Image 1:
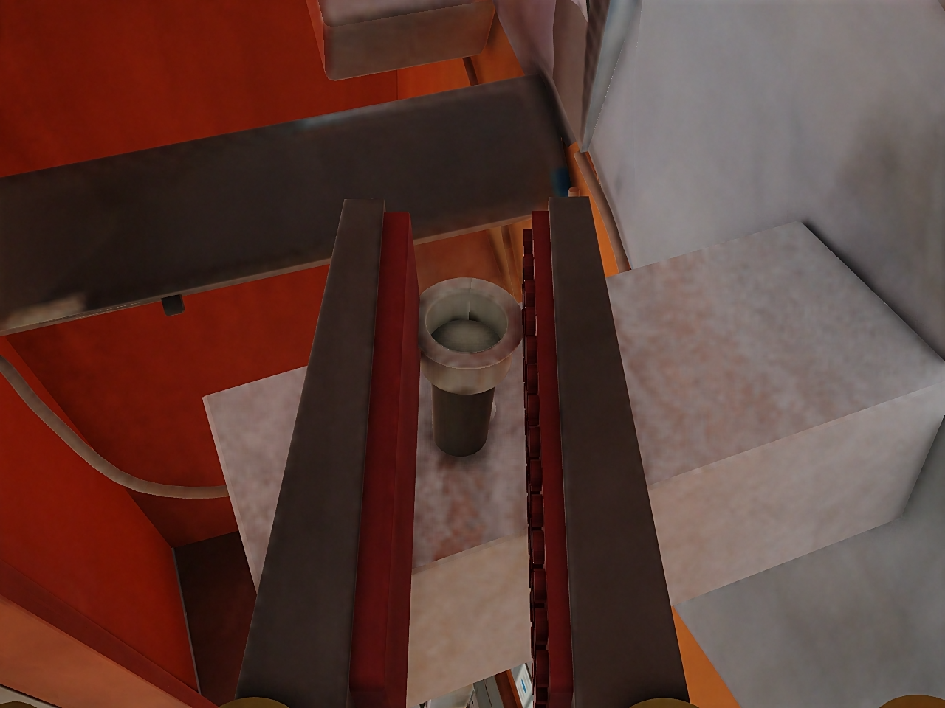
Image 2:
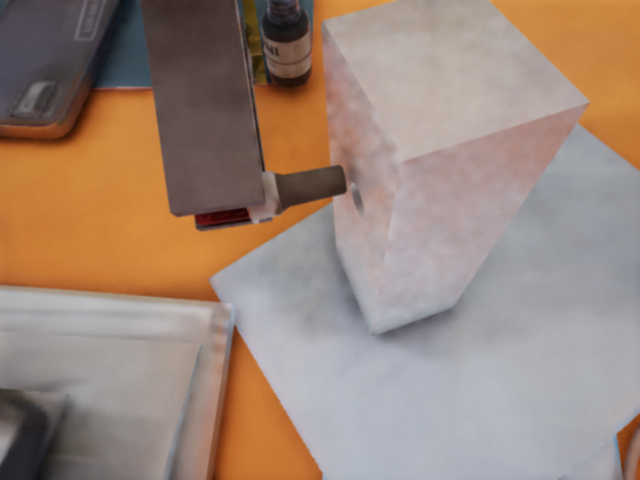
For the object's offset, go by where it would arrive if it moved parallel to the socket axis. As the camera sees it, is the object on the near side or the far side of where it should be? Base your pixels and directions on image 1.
the near side
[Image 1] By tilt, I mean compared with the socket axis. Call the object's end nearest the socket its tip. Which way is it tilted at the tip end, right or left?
left
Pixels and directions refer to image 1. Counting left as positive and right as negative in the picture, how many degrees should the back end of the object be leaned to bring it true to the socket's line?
4°
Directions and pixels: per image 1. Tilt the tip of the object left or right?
Right
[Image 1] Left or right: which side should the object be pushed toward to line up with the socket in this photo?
right
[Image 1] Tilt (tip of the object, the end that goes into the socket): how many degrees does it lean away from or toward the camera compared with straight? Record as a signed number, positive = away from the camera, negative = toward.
7°
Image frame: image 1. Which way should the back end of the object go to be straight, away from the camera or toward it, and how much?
Away from the camera, 7 degrees.
